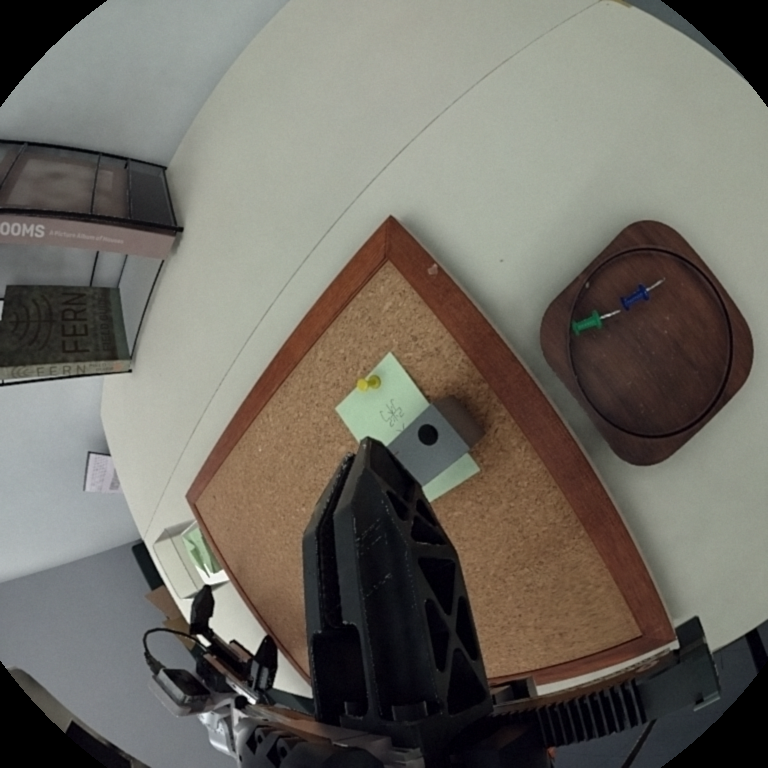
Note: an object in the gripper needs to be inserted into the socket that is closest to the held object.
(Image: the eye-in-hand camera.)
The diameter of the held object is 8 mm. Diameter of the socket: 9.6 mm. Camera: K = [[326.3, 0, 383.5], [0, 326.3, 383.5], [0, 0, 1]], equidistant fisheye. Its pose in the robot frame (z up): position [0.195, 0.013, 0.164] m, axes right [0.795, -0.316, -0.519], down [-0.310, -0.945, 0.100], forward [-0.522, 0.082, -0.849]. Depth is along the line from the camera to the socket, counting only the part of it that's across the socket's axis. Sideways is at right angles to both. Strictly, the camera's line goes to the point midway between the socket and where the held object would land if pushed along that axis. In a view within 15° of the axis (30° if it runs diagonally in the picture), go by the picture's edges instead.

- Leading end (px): [399, 451]
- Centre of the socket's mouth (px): [427, 434]
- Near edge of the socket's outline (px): [436, 429]
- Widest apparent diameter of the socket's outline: 22 px
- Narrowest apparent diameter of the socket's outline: 20 px
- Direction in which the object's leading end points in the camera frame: [0.52, -0.12, 0.84]
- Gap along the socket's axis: 29 mm
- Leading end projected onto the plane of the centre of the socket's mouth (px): [432, 432]
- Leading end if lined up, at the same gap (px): [394, 454]
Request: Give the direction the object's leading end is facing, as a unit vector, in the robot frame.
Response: [0.01, 0.02, -1.00]
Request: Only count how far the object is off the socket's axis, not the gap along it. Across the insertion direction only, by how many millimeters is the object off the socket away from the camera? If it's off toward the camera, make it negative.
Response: -2 mm
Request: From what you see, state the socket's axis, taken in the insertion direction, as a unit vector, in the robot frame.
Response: [0.00, 0.00, -1.00]
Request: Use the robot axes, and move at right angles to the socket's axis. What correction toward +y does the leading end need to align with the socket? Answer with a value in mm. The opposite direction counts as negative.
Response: -1
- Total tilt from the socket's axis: 1.4 degrees
